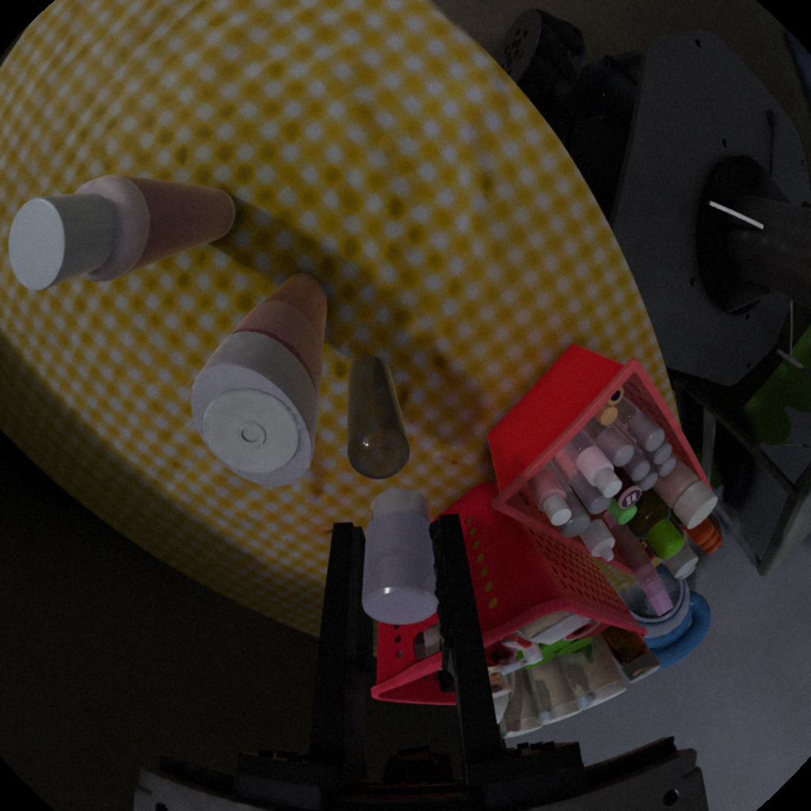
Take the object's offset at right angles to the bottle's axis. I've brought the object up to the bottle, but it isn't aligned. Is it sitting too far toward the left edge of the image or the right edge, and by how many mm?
The right edge, 5.2 mm
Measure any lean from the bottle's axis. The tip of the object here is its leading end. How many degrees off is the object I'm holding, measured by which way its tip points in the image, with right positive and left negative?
7.2°
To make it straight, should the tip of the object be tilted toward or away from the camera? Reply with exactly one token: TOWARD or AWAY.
TOWARD
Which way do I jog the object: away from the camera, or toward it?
away
